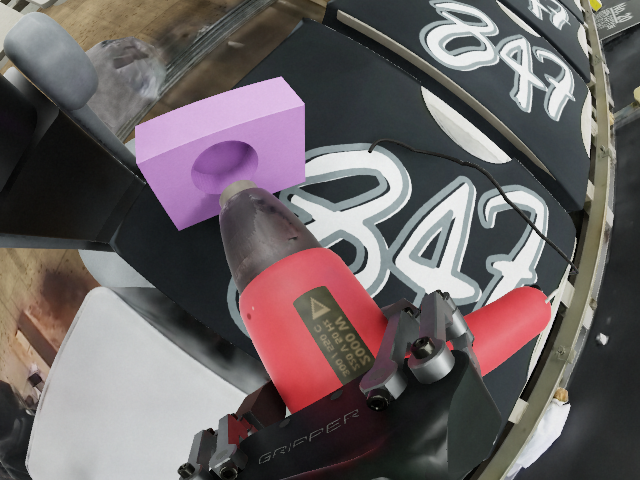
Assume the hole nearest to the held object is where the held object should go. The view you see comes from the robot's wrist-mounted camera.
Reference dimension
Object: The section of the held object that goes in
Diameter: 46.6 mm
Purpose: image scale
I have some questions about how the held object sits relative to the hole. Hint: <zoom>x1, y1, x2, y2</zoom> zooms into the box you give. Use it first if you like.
<zoom>50, 90, 440, 480</zoom>
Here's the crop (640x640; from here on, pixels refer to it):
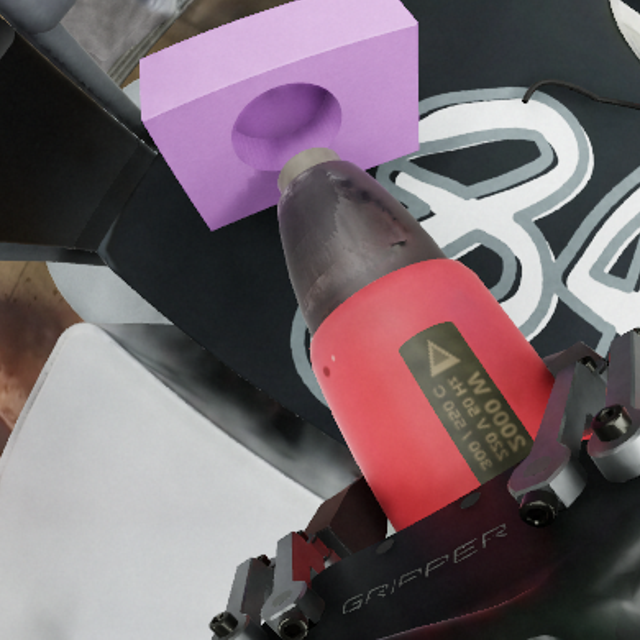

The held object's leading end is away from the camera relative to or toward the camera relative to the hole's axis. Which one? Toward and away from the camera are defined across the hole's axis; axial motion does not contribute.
away

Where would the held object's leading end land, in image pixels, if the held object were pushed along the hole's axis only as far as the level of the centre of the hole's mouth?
(300, 152)

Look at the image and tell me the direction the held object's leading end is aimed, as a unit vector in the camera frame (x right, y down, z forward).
[-0.52, -0.74, 0.43]

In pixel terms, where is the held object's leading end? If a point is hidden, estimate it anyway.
(309, 173)

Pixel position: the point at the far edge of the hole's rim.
(301, 164)

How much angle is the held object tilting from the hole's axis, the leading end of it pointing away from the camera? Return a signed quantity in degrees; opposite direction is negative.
+1

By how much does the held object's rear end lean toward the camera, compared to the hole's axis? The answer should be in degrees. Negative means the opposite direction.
+1

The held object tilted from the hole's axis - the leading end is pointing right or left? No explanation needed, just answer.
left

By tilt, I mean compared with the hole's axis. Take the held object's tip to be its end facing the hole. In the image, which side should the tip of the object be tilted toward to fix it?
Right

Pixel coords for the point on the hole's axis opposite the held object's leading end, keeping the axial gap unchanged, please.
(296, 151)

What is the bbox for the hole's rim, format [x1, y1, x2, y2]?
[231, 82, 341, 171]

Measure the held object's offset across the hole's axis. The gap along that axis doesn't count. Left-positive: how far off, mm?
-2 mm

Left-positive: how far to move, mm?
2 mm

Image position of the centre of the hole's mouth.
(287, 129)

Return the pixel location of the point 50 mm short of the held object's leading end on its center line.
(354, 253)
